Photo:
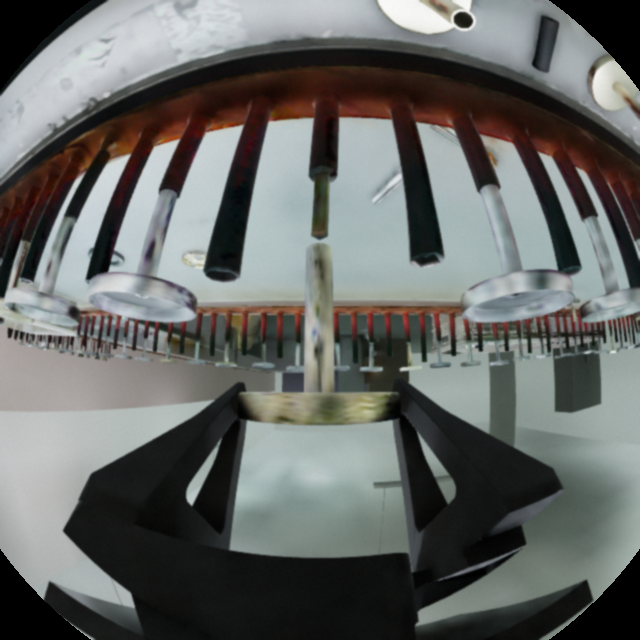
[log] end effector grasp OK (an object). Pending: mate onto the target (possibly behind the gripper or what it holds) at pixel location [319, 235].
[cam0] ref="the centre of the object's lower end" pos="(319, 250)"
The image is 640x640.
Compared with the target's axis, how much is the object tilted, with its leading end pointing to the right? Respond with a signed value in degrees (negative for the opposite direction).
-1
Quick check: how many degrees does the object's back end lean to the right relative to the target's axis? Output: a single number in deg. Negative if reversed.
1
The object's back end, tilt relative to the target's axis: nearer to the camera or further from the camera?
Nearer
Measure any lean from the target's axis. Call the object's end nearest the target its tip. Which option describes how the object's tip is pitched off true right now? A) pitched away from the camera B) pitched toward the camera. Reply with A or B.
A
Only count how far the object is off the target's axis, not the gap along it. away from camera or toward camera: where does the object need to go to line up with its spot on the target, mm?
toward camera, 2.7 mm
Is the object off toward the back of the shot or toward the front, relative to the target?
Toward the back
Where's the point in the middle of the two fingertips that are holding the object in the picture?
(319, 392)
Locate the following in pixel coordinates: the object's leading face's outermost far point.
(319, 256)
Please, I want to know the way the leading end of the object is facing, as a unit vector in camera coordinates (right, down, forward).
[0.00, -0.96, 0.29]
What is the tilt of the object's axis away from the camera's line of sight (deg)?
58°
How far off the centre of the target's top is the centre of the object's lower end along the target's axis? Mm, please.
6.2 mm
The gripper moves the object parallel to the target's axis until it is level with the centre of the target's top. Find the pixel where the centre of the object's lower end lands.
(319, 238)
